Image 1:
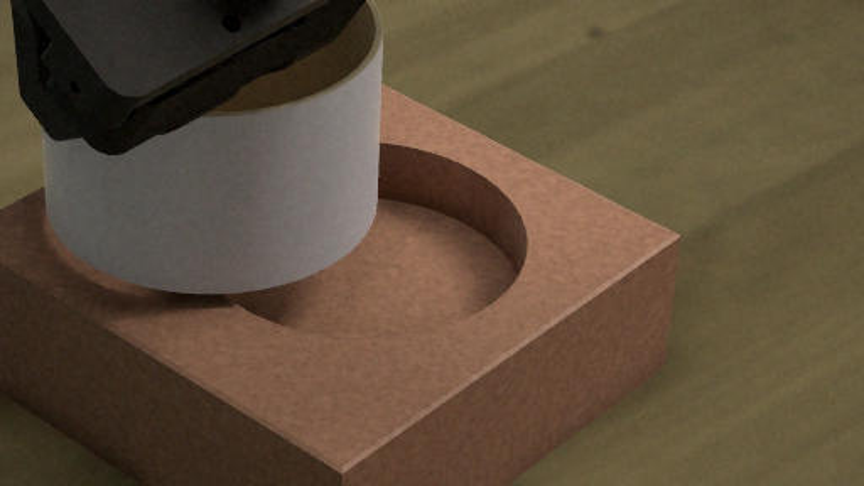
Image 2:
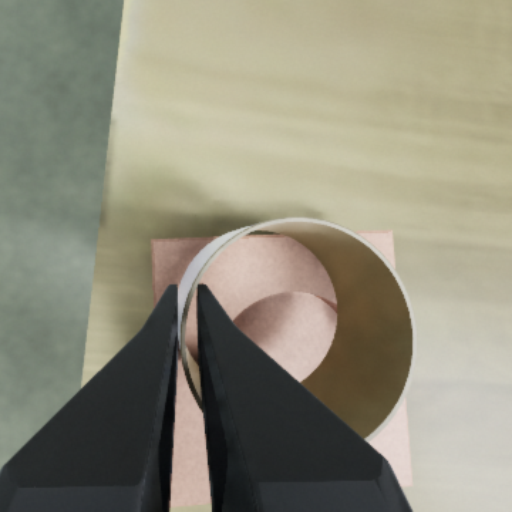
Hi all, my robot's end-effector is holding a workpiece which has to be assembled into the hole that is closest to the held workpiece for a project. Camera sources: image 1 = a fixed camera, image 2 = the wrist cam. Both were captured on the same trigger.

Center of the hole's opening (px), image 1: (359, 234)
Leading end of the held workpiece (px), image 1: (212, 196)
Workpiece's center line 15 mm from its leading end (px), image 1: (211, 144)
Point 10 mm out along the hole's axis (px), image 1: (360, 200)
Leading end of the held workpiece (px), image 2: (259, 310)
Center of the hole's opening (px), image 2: (295, 376)
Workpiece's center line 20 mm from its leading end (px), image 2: (273, 319)
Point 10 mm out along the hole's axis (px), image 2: (303, 385)
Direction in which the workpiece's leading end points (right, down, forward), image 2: [-0.06, 0.08, 1.00]
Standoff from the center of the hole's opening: 3.2 mm
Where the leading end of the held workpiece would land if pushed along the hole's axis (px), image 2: (257, 309)
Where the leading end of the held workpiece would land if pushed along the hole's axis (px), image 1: (212, 207)

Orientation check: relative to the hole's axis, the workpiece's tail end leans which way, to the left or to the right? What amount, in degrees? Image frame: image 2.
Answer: 0°

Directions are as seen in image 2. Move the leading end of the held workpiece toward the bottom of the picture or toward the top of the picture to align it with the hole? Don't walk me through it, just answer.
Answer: Down

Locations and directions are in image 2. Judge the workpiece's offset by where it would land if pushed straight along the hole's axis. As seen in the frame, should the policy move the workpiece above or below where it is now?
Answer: Below

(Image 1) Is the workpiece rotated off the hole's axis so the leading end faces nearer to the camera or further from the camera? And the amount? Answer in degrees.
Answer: 1° nearer

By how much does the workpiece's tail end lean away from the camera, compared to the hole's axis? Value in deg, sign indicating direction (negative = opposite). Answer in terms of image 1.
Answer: 1

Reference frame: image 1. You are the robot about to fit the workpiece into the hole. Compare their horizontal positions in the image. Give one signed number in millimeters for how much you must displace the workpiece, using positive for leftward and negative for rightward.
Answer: -35.5 mm

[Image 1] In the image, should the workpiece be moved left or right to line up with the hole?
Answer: Right
